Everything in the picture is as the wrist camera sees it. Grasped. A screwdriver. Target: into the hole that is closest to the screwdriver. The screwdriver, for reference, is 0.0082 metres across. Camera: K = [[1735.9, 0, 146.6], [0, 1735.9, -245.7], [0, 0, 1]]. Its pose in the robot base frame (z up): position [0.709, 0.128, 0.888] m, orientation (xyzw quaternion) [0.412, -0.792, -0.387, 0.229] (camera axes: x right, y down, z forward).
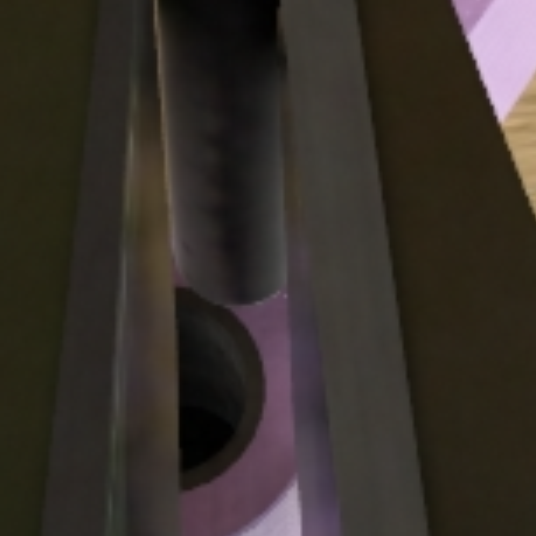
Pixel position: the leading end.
(236, 257)

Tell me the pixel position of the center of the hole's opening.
(163, 386)

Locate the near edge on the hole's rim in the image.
(173, 473)

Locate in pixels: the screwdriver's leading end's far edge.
(228, 204)

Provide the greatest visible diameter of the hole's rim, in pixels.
172 px

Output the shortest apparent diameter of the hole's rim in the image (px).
167 px

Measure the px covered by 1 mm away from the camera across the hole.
14.3

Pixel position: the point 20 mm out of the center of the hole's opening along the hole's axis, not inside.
(144, 288)

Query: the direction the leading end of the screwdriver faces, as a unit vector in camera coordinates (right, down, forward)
[0.06, 0.75, 0.66]

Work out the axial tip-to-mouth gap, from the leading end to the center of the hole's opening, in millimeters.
14.6 mm

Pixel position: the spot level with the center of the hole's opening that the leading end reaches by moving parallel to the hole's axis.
(241, 330)

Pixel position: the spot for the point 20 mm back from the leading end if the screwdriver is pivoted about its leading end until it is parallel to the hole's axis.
(228, 129)

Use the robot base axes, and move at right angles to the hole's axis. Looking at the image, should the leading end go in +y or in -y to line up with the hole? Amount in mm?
+y, 5.1 mm

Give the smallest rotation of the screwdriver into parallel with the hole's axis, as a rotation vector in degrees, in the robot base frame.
[-6, -11, 1]

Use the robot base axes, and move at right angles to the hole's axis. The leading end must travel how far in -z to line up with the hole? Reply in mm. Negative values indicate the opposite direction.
-3.6

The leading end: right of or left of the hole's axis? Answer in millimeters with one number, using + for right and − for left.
6.1

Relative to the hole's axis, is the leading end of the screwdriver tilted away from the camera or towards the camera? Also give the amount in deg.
Towards, 12.2°

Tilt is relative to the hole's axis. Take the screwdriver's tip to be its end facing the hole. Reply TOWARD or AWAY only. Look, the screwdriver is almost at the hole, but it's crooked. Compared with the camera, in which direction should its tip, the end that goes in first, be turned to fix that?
AWAY

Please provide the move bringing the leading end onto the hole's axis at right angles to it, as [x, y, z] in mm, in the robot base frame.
[2.9, 5.1, 3.6]

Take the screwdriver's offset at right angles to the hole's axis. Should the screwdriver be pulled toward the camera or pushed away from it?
pulled

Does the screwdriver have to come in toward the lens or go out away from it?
in

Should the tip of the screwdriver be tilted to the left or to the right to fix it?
The tip should be tilted to the right.

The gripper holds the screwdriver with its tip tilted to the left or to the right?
The tip is tilted to the left.

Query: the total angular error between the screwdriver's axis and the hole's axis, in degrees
12.3°
